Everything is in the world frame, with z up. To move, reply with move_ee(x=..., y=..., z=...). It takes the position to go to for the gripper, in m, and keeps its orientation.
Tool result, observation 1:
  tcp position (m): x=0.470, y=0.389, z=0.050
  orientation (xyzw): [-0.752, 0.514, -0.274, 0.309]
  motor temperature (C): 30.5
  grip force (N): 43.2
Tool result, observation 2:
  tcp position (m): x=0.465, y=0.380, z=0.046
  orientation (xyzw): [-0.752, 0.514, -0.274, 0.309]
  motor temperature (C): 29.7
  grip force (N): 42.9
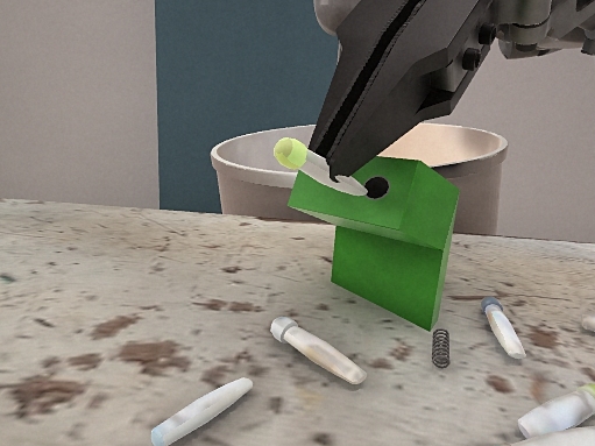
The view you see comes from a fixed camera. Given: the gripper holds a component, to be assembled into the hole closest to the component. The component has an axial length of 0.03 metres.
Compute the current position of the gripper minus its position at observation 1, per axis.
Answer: x=-0.005, y=-0.009, z=-0.004
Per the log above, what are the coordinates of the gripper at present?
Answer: x=0.465, y=0.380, z=0.046
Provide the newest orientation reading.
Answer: [-0.752, 0.514, -0.274, 0.309]
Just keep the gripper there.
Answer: move_ee(x=0.465, y=0.380, z=0.046)
